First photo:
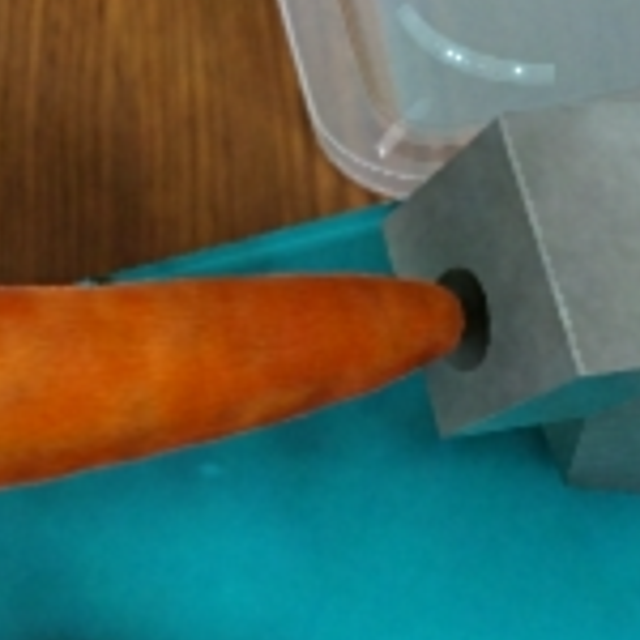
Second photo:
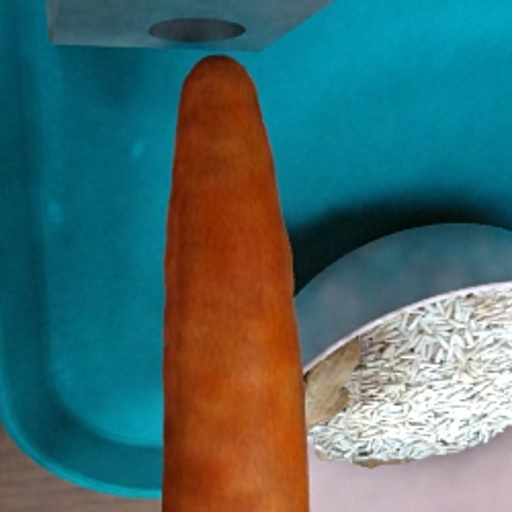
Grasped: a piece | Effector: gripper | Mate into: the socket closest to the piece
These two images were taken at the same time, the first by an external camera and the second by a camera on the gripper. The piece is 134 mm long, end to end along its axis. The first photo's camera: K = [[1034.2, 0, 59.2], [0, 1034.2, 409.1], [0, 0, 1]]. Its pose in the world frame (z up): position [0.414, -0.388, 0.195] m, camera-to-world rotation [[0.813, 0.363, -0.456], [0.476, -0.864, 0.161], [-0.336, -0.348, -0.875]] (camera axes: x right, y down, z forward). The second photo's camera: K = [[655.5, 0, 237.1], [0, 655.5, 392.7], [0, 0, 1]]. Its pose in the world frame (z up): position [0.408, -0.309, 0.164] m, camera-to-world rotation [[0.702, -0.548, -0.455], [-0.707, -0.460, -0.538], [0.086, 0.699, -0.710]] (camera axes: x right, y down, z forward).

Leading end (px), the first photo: (459, 318)
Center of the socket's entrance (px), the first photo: (459, 320)
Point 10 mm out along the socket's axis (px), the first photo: (390, 328)
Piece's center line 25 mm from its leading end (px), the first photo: (274, 340)
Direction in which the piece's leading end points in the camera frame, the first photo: [0.96, -0.13, 0.23]
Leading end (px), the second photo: (217, 52)
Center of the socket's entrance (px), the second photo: (197, 30)
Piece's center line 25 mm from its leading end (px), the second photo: (223, 243)
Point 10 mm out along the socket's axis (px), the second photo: (200, 108)
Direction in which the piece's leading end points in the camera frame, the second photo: [-0.03, -0.96, -0.27]
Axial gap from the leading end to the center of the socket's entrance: 3.8 mm
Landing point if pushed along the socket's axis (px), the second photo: (216, 20)
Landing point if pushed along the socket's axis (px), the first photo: (485, 315)
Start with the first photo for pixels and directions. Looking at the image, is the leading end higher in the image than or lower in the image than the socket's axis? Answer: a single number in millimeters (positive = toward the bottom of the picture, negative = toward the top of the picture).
-0.2
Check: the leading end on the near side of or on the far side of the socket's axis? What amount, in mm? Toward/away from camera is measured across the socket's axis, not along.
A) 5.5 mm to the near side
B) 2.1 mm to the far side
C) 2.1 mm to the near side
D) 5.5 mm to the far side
A
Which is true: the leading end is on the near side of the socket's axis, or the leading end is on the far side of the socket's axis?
Near side
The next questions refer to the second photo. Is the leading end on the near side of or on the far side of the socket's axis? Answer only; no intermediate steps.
Near side
